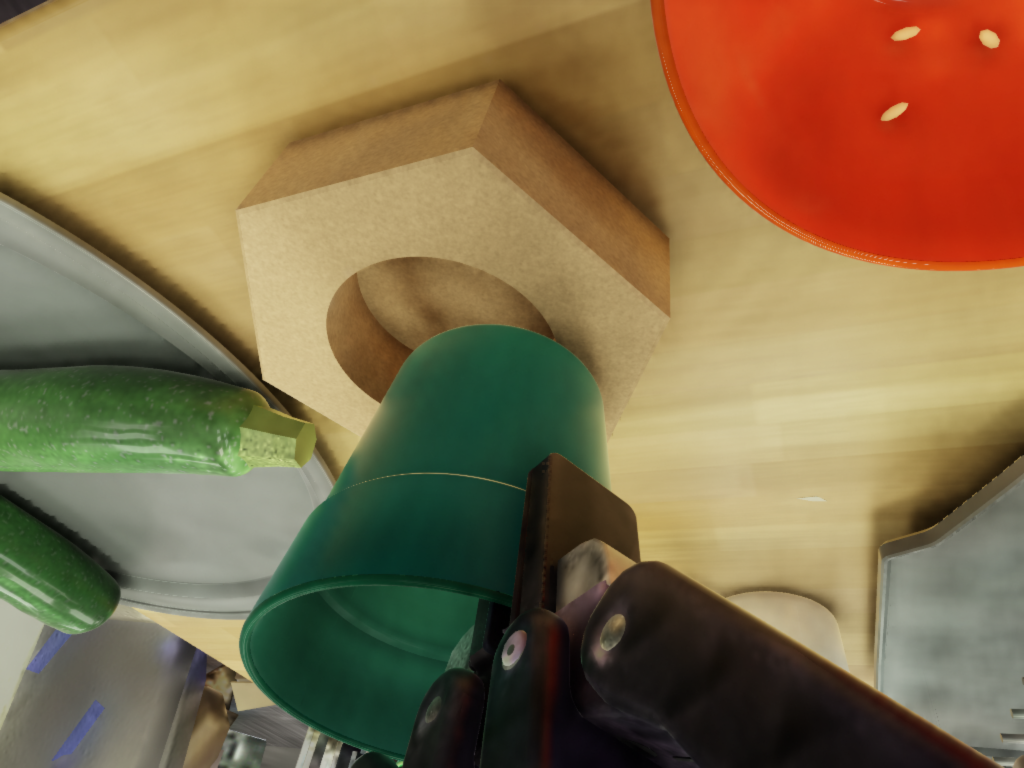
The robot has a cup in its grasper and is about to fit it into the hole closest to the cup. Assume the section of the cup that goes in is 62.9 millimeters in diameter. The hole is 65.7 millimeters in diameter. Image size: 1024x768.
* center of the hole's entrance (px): (441, 354)
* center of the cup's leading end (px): (499, 404)
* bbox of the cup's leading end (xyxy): [400, 321, 600, 472]
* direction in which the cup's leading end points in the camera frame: [0.12, -0.64, 0.76]
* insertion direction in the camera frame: [0.15, -0.73, 0.67]
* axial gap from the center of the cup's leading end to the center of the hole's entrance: 5.2 mm
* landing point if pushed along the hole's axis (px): (502, 390)
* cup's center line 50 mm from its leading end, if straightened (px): (462, 565)
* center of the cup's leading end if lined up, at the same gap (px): (437, 367)
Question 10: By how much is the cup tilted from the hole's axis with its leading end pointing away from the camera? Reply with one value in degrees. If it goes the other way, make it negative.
+7
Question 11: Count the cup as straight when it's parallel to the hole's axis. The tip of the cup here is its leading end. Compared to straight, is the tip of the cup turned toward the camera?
No
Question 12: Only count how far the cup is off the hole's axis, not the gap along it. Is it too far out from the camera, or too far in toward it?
Too far out from the camera, 8.1 mm.
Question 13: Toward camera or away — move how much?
8.1 mm toward the camera.
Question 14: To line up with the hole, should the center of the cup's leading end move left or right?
left
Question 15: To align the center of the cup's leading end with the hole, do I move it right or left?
left
